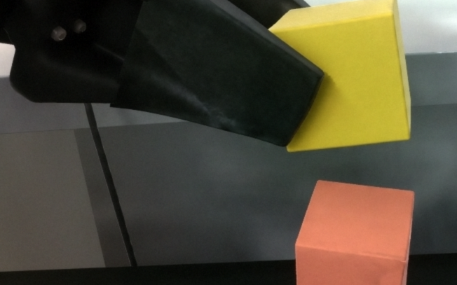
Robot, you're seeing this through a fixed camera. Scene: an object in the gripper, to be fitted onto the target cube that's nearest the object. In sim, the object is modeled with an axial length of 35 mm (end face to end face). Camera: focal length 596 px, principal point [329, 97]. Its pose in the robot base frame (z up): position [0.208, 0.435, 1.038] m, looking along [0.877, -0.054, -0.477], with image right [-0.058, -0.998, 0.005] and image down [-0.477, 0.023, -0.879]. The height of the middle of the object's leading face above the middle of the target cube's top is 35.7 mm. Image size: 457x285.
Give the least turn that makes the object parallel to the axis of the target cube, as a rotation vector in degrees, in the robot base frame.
[9, -13, 0]

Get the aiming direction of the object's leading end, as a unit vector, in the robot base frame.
[-0.22, -0.15, -0.96]

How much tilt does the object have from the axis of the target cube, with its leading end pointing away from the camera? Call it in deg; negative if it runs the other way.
-12

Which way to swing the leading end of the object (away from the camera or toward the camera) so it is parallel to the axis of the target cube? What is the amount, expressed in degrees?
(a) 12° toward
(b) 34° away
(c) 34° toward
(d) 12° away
d

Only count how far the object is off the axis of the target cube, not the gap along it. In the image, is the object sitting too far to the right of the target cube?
No

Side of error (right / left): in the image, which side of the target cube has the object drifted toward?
Left

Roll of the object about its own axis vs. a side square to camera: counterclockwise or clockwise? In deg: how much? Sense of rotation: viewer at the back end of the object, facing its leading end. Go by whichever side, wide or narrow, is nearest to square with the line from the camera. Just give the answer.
Clockwise, 8°

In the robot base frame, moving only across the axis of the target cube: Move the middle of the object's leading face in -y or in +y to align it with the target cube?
-y

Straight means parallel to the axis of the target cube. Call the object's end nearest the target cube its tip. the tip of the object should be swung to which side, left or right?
left

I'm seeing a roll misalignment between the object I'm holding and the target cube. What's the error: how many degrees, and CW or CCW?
4° CCW

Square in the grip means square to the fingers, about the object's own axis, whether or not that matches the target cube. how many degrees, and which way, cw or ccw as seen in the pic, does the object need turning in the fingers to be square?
7° cw

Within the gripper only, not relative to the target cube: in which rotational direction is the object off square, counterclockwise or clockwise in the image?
Counterclockwise

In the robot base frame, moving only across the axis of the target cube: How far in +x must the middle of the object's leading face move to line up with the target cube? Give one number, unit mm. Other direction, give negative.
2
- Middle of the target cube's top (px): [358, 215]
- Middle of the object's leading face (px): [353, 125]
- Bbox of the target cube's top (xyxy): [293, 178, 415, 260]
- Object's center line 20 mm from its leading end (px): [343, 61]
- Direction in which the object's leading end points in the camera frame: [0.16, 0.95, 0.28]
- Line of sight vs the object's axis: 71°
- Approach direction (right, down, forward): [-0.01, 0.88, 0.48]
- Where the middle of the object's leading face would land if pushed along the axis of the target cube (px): [350, 218]
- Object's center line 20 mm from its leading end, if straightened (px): [355, 65]
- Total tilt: 15°
